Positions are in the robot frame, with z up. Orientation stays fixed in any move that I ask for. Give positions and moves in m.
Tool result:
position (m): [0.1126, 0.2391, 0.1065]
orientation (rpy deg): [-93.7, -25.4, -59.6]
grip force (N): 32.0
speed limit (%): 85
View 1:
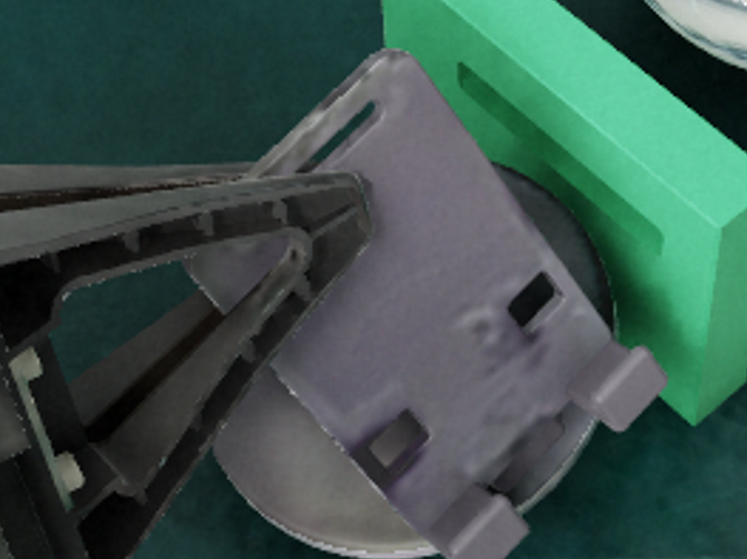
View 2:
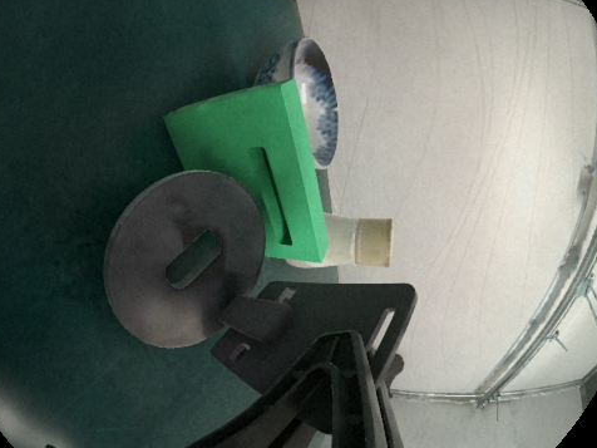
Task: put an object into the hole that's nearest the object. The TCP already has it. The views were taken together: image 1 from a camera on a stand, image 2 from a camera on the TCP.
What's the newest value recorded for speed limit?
85%
